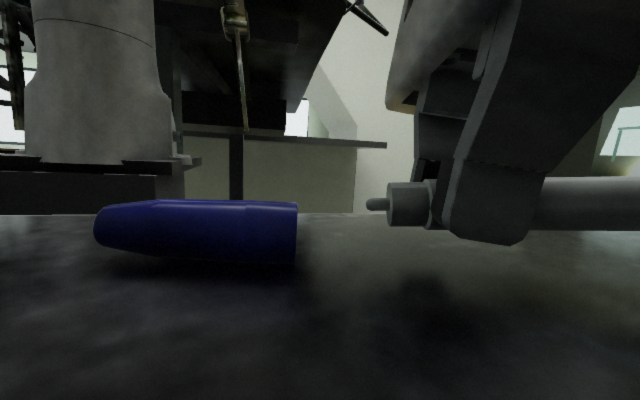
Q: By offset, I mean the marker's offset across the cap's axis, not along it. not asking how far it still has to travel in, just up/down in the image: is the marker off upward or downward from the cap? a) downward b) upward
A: b
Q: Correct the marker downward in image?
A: Yes
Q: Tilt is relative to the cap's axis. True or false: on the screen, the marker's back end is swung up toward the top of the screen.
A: True
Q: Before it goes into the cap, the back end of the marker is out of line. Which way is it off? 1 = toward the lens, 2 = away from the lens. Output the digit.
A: 1
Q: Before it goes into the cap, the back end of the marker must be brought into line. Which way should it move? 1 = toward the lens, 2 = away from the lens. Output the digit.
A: 2
